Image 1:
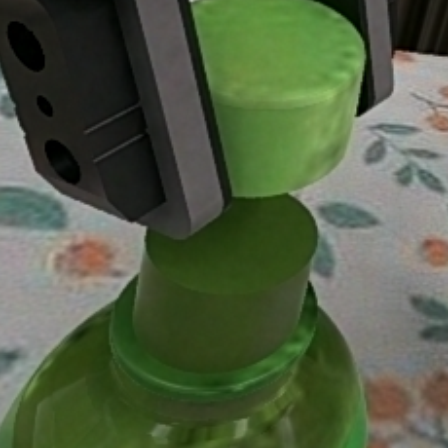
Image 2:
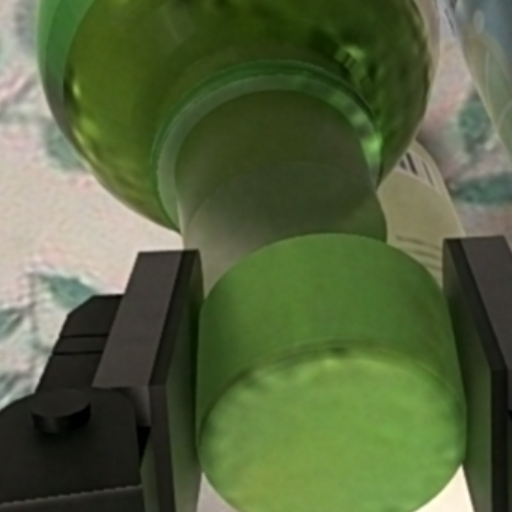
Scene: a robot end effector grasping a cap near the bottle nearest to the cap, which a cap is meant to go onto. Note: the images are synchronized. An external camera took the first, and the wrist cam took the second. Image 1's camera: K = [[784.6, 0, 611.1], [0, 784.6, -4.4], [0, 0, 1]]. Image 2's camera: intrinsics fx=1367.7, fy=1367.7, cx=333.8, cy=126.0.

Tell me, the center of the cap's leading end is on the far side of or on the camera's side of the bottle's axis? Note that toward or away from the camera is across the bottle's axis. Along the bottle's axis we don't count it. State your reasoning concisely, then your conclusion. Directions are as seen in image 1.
Image 1: leading end at [255, 130], bottle at [235, 233]
Image 2: leading end at [324, 332], bottle at [286, 246]
Let g be the gap along the axis, d the offset away from image 1's camera, and s the offset to the right in image 1
s ≈ -0.2 mm
In image 1 it looks 15.7 mm out along the axis: 0.73 g + 0.69 d = 15.7
In image 2 it looks 10.6 mm out along the axis: 0.62 g - 0.42 d + 0.66 s = 10.6
Solving: g = 19.1 mm, d = 2.6 mm
Answer: Far side
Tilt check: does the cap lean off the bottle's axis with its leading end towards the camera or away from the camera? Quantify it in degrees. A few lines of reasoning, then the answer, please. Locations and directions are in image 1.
Leading end at [255, 130]
10 mm back along its center line: [261, 80]
If it were straight, that would be at [265, 78]
The difference has a component of 3.0 px towards the camera
At about 3.65 px/mm, that's 3.0 / 3.65 = 0.8 mm
Its back end leans asin(0.8 / 10) = 5° that way, so its leading end points away from the camera
Answer: 5 deg away
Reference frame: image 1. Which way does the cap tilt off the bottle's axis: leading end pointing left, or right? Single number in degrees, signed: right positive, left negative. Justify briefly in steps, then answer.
Leading end at [255, 130]
10 mm back along its center line: [261, 80]
If it were straight, that would be at [265, 78]
The difference has a component of 3.5 px left
At about 7.06 px/mm, that's 3.5 / 7.06 = 0.5 mm
Its back end leans asin(0.5 / 10) = 3° that way, so its leading end points right
Answer: 3
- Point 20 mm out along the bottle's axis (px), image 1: [255, 136]
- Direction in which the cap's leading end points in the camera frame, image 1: [-0.31, 0.84, 0.46]
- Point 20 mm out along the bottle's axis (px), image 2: [310, 351]
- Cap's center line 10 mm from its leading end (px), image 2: [329, 395]
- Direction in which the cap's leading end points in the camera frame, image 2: [-0.07, -0.55, 0.83]
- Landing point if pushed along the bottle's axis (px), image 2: [300, 233]
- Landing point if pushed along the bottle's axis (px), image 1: [236, 222]
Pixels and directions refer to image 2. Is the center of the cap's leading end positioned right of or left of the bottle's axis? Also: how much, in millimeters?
2.0 mm right
